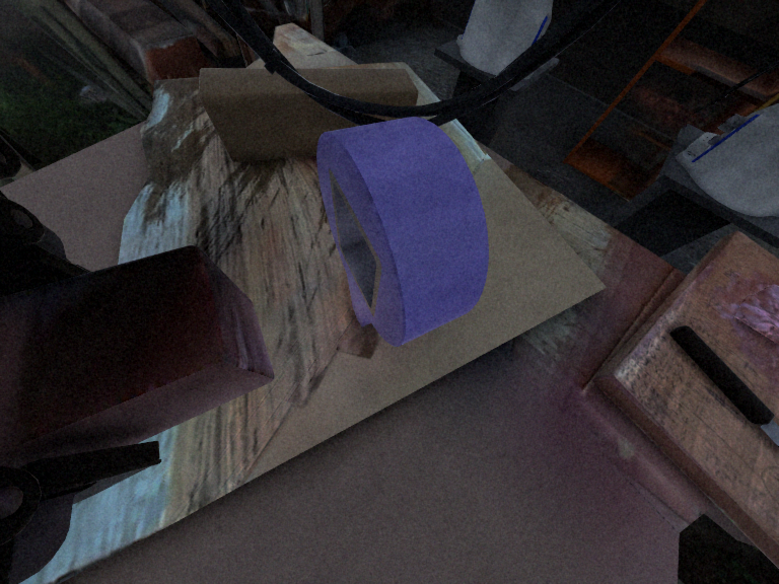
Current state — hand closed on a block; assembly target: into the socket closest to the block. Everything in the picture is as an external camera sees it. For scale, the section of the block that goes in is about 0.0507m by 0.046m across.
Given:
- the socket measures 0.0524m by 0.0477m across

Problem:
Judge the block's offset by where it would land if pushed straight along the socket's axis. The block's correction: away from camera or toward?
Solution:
Away from the camera.
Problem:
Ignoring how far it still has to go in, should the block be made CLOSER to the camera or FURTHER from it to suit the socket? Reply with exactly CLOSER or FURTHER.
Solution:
FURTHER
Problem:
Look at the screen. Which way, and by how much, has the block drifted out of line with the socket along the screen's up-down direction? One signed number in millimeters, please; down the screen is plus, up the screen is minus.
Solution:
+12.2 mm
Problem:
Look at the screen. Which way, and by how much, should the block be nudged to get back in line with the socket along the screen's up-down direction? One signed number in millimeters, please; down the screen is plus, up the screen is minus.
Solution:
-12.2 mm
